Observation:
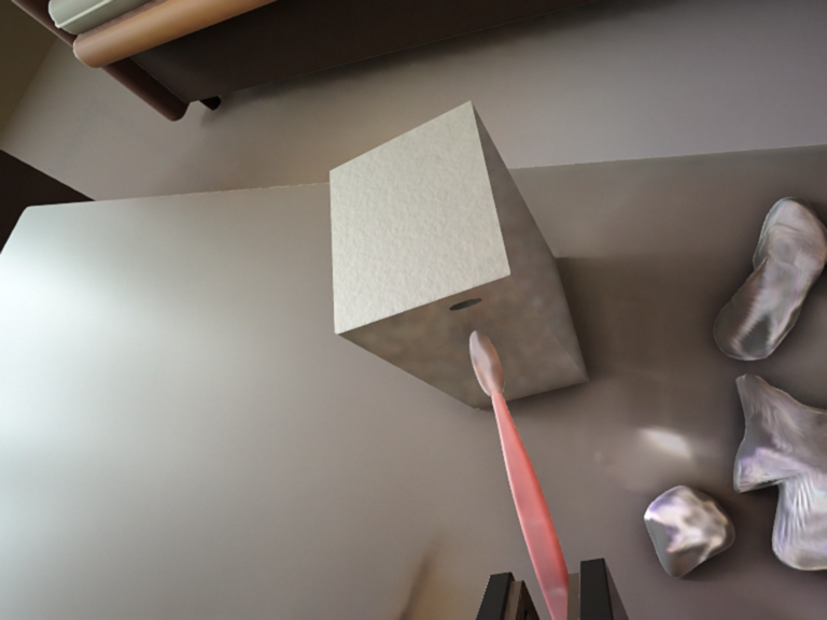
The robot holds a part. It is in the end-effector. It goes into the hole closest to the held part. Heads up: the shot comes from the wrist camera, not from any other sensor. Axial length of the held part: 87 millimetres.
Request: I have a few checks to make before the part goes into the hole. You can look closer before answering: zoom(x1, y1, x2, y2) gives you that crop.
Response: zoom(360, 280, 560, 480)
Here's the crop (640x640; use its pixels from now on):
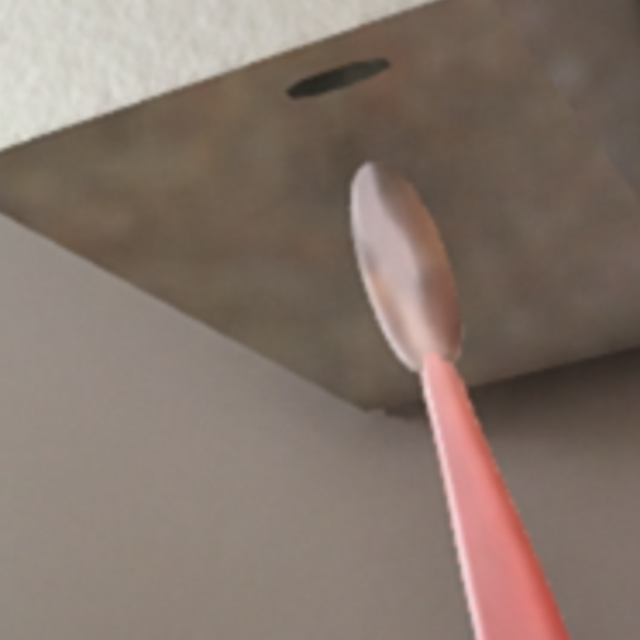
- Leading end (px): [371, 167]
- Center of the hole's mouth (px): [338, 78]
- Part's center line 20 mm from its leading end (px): [451, 415]
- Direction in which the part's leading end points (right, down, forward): [-0.22, -0.85, 0.49]
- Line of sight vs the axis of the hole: 63°
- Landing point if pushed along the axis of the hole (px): [366, 144]

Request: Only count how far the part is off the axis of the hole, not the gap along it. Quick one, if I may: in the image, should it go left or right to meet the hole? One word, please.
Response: left

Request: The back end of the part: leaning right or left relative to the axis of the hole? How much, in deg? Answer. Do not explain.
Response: 7° right

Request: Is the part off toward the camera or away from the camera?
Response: away from the camera
